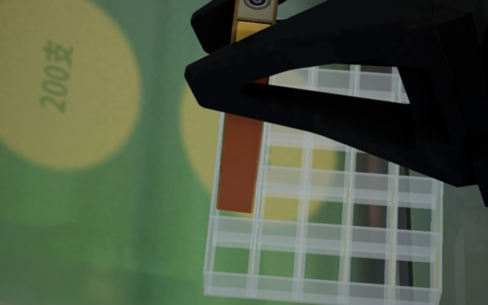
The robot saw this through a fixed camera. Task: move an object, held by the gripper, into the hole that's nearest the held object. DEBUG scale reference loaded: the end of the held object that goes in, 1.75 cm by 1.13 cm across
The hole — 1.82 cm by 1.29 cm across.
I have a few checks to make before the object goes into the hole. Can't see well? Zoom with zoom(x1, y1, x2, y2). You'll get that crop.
zoom(140, 100, 300, 260)
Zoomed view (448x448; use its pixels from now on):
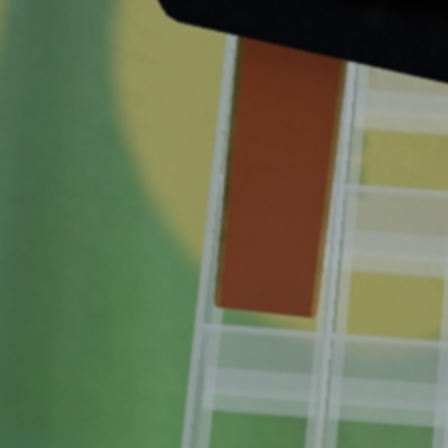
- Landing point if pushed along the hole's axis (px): [272, 259]
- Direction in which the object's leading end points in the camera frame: [-0.07, 0.62, 0.79]
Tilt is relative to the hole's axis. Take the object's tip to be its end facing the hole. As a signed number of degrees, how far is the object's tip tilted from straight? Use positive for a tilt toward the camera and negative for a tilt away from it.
+4°
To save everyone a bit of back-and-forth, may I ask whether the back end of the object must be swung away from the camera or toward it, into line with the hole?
Toward
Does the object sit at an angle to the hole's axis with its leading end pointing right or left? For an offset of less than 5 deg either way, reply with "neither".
neither
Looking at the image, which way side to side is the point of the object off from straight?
Left
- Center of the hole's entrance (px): [271, 254]
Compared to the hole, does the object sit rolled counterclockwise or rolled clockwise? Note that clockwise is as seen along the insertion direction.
Clockwise
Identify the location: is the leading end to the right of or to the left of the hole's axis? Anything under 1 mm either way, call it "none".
none
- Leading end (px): [272, 251]
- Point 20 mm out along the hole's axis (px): [273, 153]
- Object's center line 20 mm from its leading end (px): [284, 138]
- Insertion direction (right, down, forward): [-0.01, 0.56, 0.83]
